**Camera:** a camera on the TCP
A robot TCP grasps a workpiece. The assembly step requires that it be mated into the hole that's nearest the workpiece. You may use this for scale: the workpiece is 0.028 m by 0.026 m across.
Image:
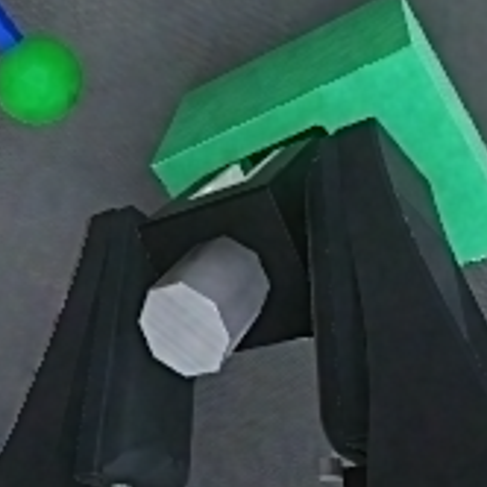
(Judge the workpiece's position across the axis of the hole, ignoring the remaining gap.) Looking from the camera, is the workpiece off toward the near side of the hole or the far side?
Near side
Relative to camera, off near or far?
Near
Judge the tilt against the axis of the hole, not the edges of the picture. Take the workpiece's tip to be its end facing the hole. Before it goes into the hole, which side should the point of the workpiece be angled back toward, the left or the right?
It should be angled back toward the left.
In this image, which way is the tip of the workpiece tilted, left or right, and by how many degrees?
Right, 15 degrees
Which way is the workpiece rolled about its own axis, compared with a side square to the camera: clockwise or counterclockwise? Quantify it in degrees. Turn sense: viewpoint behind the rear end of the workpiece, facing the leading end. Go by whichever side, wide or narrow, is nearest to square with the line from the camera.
28° clockwise
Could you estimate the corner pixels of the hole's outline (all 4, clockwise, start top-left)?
(205, 174), (321, 122), (382, 222), (266, 266)
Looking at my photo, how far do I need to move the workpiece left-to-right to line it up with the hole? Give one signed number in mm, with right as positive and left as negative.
+1 mm
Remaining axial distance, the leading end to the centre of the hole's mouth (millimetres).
9 mm
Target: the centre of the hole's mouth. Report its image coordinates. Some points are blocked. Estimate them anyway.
(292, 198)
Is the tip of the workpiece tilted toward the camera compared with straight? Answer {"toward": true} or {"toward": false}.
{"toward": false}
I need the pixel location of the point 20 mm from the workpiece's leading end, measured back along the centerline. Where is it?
(249, 253)
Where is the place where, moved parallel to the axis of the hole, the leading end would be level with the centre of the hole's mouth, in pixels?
(287, 188)
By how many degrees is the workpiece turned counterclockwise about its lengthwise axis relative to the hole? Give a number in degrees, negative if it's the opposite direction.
-2
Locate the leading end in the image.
(284, 213)
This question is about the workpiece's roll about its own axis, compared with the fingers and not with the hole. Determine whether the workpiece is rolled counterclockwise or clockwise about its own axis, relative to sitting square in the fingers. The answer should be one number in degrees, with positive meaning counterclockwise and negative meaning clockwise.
0
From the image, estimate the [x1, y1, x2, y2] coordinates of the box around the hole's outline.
[205, 122, 382, 266]
